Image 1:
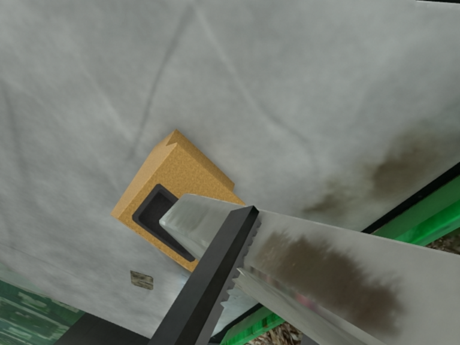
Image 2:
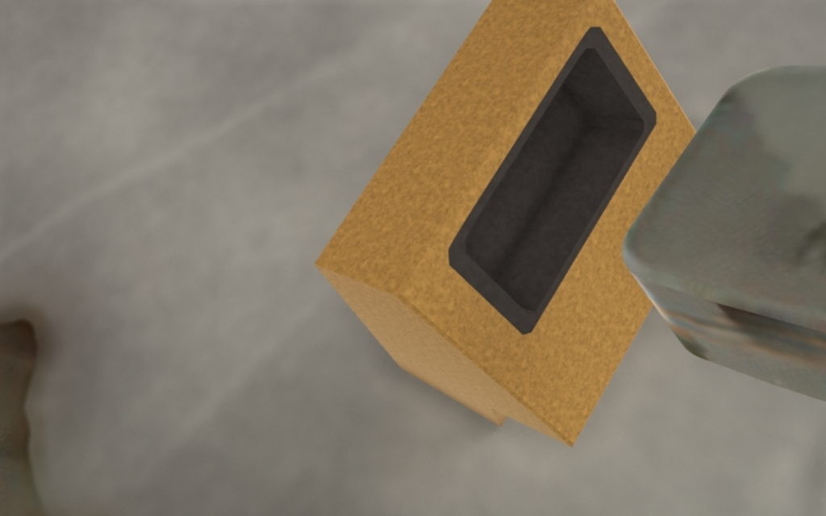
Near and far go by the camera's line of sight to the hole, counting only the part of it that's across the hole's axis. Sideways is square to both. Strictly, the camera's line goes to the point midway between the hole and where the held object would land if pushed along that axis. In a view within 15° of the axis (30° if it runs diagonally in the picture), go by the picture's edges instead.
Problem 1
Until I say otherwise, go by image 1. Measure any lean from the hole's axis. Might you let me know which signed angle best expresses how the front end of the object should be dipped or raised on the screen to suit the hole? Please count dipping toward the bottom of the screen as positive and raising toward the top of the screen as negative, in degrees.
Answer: +4°
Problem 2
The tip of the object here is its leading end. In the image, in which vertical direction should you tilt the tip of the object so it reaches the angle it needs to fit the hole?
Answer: Down
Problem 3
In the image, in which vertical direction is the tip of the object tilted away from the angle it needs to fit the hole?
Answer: Up
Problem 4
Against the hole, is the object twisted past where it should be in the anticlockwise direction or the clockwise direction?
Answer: clockwise
